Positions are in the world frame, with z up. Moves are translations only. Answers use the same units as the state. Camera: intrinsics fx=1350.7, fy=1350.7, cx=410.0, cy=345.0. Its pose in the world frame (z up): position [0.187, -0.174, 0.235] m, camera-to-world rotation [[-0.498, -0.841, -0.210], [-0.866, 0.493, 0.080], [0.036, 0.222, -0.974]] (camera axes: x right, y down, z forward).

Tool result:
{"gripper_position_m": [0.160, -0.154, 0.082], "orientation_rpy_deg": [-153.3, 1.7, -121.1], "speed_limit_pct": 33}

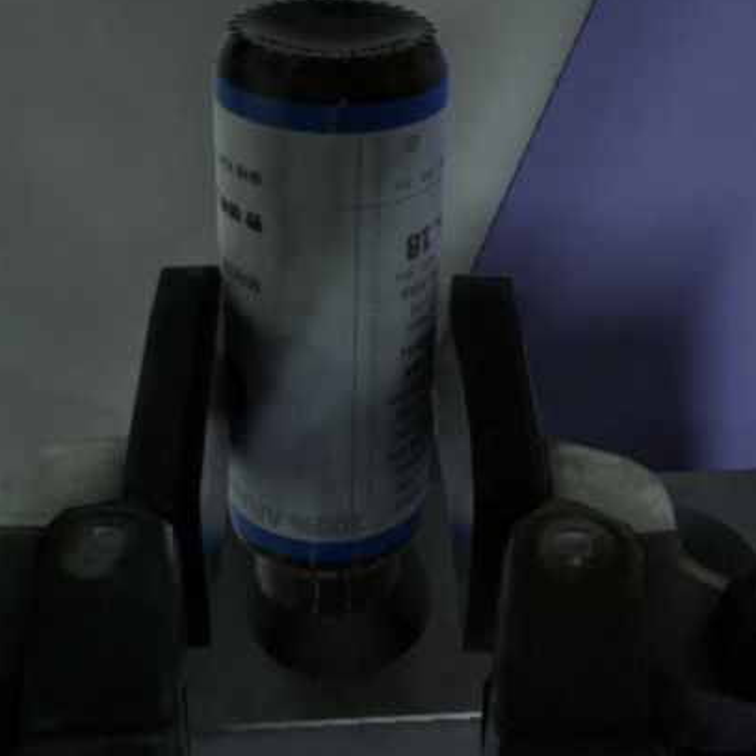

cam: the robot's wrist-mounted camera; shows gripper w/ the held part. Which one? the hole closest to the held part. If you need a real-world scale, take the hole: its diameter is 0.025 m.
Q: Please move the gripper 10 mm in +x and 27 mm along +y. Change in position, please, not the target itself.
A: [0.010, 0.027, 0.000]
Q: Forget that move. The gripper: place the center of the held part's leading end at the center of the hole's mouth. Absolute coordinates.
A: [0.153, -0.151, 0.074]
